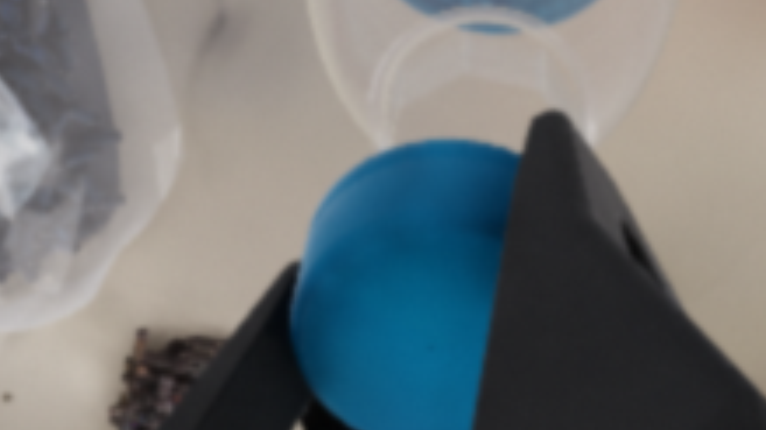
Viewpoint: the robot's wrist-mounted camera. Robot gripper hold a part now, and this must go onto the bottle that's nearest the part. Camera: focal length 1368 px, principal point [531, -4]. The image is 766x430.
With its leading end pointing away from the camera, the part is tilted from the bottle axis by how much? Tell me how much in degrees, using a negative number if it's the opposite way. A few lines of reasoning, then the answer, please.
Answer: Leading end at [453, 259]
10 mm back along its center line: [447, 319]
If it were straight, that would be at [448, 310]
The difference has a component of 8.8 px away from the camera
At about 8.07 px/mm, that's 8.8 / 8.07 = 1.1 mm
Its tail end leans asin(1.1 / 10) = 6° that way, so its leading end points toward the camera
Answer: -6
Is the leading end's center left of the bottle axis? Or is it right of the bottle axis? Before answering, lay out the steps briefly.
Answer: Leading end at [453, 259], bottle at [479, 161]
Gap along the axis ≈ 19.2 mm
Pushed straight on, it lands at [461, 176]
Its miss has a component of 17.0 px left
Scale that way ≈ 8.03 px/mm
Offset = 17.0 / 8.03 = 2.1 mm
Answer: Left
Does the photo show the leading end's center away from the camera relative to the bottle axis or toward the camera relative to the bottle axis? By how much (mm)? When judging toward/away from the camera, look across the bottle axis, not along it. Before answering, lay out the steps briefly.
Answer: Leading end at [453, 259], bottle at [479, 161]
Gap along the axis ≈ 19.2 mm
Pushed straight on, it lands at [461, 176]
Its miss has a component of 16.3 px away from the camera
Scale that way ≈ 7.12 px/mm
Offset = 16.3 / 7.12 = 2.3 mm
Answer: Away, 2.3 mm
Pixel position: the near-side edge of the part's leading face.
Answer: [463, 136]
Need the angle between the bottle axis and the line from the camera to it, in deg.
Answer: 28 deg
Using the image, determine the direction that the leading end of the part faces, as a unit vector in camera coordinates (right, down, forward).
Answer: [0.01, -0.46, 0.89]
